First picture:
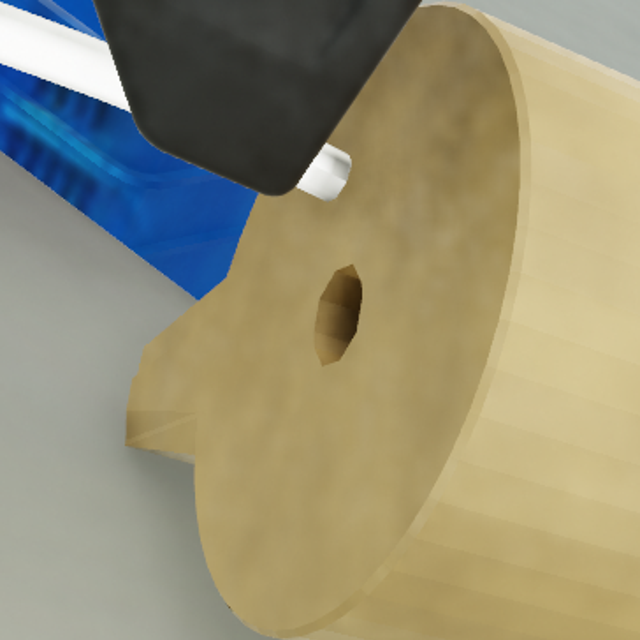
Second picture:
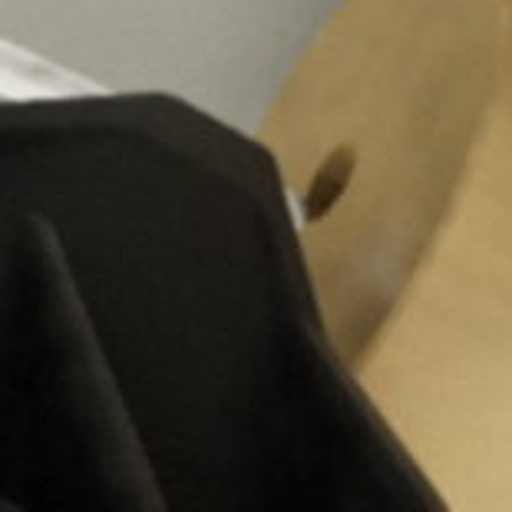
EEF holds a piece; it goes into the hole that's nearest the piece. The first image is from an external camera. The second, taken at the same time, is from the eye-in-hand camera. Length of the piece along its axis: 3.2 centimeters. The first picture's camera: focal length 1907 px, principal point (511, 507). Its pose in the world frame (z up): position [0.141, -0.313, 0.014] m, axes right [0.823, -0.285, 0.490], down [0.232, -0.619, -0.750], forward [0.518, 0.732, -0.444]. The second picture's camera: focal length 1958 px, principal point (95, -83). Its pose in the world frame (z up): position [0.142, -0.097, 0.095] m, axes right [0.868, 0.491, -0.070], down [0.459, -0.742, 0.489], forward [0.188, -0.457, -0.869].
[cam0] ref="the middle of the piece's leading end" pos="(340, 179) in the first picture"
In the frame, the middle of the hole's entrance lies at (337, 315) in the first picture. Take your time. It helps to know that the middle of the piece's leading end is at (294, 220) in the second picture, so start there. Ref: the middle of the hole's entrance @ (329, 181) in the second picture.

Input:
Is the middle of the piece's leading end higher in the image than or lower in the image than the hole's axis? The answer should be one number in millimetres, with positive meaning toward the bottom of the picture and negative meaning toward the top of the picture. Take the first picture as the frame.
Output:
-10

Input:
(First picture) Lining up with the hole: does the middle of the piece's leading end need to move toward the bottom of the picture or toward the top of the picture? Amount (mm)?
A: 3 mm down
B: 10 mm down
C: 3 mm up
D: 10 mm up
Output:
B

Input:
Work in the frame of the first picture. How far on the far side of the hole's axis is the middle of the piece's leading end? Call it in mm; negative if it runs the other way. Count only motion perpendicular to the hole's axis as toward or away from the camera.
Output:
-3

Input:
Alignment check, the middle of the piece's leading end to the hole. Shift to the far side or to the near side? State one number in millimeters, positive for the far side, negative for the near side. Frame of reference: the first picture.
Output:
+3

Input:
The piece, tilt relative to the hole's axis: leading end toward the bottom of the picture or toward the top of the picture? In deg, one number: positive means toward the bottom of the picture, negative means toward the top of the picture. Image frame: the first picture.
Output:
+2

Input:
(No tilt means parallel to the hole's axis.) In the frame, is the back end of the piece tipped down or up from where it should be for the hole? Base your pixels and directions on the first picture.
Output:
up
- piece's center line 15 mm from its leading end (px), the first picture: (165, 105)
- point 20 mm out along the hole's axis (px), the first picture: (107, 239)
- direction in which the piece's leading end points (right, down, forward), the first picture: [0.82, 0.28, 0.51]
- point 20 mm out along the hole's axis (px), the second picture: (139, 83)
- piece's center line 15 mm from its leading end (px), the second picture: (146, 142)
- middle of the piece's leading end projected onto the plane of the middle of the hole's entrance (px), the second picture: (343, 244)
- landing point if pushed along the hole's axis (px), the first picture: (393, 198)
